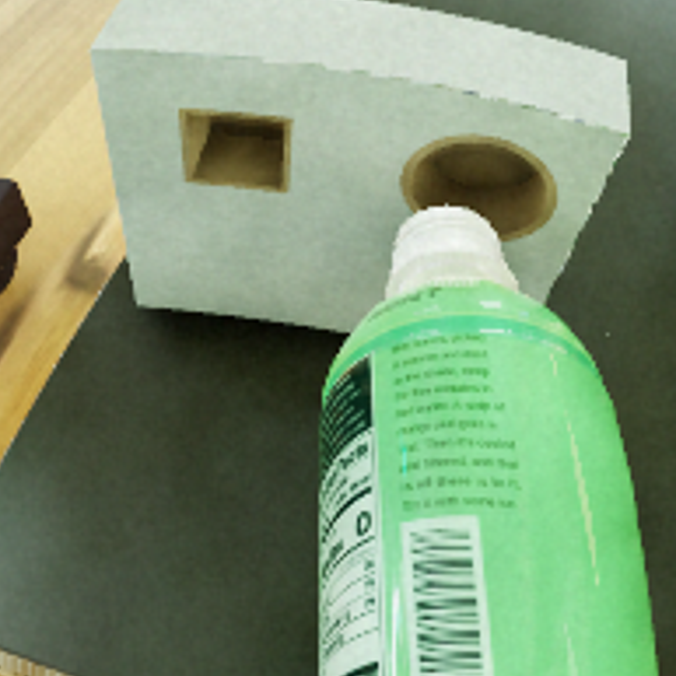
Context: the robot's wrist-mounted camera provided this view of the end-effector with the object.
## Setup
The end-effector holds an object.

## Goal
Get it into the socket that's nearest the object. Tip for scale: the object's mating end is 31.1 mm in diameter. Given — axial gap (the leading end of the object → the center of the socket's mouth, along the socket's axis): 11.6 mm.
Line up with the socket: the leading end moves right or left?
right
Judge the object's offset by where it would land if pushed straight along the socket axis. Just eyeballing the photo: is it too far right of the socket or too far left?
It's too far left.
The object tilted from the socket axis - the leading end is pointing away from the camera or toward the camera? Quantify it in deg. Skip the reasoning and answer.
away, 6 deg
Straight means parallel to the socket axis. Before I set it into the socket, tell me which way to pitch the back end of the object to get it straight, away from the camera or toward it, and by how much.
Away from the camera by 6°
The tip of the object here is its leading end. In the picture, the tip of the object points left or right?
left
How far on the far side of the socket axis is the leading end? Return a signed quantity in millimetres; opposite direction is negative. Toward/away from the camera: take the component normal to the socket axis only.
9.6
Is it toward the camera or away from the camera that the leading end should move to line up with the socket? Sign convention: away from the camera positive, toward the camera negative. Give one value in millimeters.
-9.6
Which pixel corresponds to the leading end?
(445, 240)
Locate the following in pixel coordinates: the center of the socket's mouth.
(478, 191)
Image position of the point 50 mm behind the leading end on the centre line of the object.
(459, 377)
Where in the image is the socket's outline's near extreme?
(486, 143)
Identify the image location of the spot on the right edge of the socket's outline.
(546, 203)
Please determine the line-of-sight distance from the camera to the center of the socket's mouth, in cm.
24.5 cm
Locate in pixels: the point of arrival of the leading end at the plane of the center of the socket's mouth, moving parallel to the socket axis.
(449, 211)
